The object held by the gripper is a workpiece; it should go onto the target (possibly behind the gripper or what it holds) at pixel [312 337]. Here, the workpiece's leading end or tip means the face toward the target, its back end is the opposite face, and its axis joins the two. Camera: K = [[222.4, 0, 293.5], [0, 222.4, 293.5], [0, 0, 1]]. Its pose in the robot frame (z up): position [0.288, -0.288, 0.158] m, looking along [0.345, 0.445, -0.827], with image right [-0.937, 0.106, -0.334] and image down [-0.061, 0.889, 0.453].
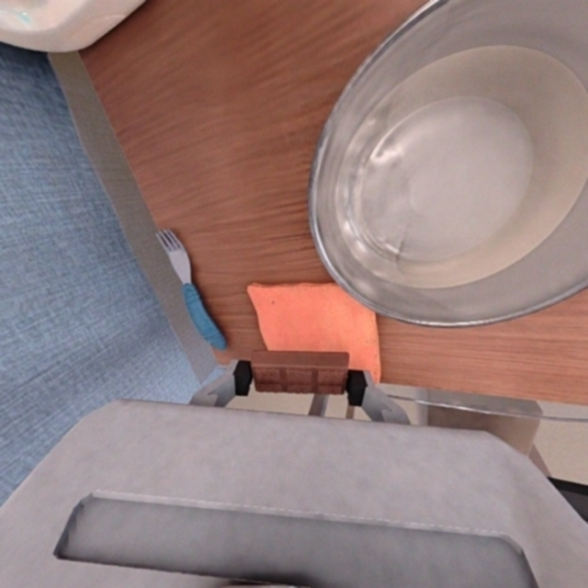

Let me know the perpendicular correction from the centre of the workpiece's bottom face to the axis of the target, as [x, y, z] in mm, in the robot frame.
[1.3, 1.9, 0.0]
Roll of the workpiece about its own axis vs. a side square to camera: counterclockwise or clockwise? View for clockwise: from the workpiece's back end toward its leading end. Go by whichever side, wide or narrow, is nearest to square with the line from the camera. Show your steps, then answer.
Across its leading end, its midline runs from (253, 367) to (347, 369)
Square to the camera, that would run from (253, 365) to (347, 371)
So it's rolled about 3° counterclockwise
Final answer: counterclockwise
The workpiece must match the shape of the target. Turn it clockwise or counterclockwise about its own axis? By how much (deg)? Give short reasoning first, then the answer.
Across its leading end, its midline runs from (253, 367) to (347, 369)
Matched to the target, that would run from (255, 373) to (347, 362)
So it's rolled about 12° clockwise
Final answer: counterclockwise, 12°
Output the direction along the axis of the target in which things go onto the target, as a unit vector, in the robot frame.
[0.00, 0.00, -1.00]
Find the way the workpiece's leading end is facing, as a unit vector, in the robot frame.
[0.27, -0.06, -0.96]
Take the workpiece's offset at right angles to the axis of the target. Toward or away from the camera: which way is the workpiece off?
Toward the camera
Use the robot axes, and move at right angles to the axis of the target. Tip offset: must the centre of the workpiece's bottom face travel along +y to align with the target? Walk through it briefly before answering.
Move right ≈ -0.5 mm, along [-0.93, 0.38, 0.00]
Move farther from the camera ≈ 2.3 mm, along [0.38, 0.93, 0.00]
y: -0.5 × 0.38 + 2.3 × 0.93 = 1.9 mm
Final answer: yes
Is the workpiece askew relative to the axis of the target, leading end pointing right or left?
left
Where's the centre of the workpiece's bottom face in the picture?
(299, 368)
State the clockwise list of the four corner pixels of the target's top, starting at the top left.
(244, 286), (370, 277), (379, 388), (274, 376)
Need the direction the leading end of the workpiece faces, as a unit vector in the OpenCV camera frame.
[0.06, -0.50, 0.86]
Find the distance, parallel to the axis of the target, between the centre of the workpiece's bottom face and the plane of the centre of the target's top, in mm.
38.8 mm
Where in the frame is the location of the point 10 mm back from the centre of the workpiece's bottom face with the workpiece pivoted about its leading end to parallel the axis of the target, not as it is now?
(295, 378)
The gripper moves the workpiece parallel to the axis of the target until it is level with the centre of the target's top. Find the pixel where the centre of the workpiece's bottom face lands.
(313, 335)
